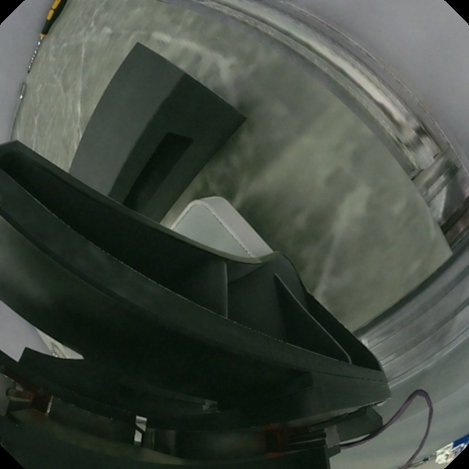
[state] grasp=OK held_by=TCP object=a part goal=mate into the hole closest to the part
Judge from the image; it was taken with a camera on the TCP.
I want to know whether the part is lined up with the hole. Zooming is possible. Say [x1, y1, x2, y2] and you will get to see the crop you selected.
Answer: [30, 100, 240, 310]
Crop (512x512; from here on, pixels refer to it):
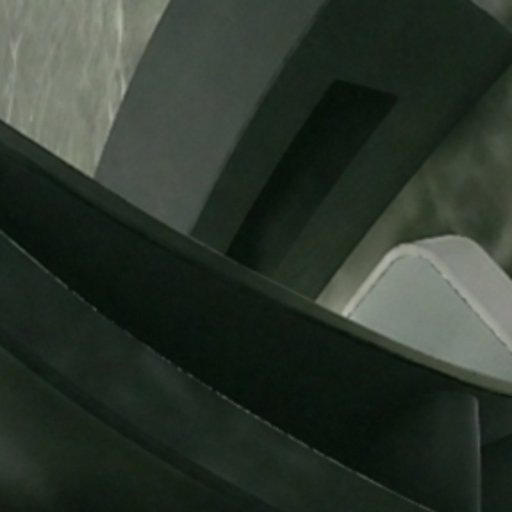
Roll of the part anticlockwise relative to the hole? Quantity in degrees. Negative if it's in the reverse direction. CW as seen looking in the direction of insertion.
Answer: 0
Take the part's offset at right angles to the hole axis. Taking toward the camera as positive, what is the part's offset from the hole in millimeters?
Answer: -20.0 mm
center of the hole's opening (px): [283, 213]
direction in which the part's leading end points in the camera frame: [-0.67, -0.74, 0.06]
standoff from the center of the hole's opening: 25.1 mm
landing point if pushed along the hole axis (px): [294, 248]
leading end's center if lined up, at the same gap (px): [349, 293]
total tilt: 1°
